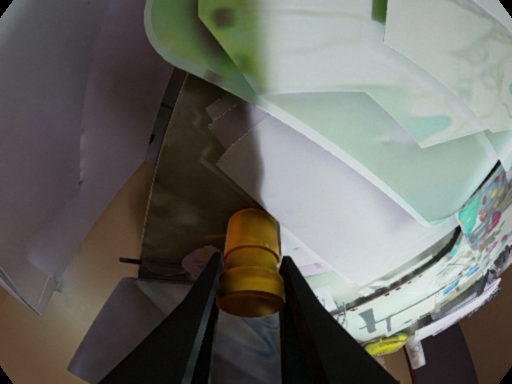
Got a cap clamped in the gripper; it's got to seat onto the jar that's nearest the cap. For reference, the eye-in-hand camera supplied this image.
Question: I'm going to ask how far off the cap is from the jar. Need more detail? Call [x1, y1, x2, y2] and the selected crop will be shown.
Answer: [200, 230, 300, 330]
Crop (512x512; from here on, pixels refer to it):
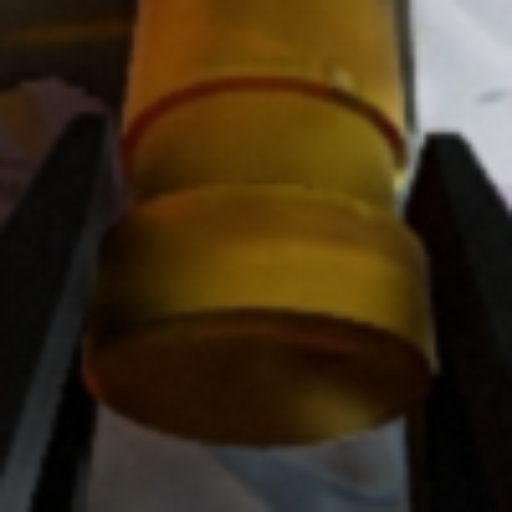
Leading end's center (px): [260, 275]
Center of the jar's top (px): [261, 258]
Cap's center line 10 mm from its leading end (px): [258, 379]
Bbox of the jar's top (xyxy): [124, 182, 399, 319]
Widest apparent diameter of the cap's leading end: 332 px
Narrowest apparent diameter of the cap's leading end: 163 px
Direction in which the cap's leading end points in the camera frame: [0.00, -0.58, 0.82]
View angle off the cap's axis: 60 deg
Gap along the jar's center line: 3.1 mm
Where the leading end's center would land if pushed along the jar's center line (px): [261, 245]
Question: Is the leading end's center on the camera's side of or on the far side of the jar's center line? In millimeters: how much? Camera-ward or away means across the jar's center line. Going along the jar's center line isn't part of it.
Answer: 2.2 mm to the camera's side
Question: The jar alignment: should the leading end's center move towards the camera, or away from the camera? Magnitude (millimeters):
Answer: 2.2 mm away
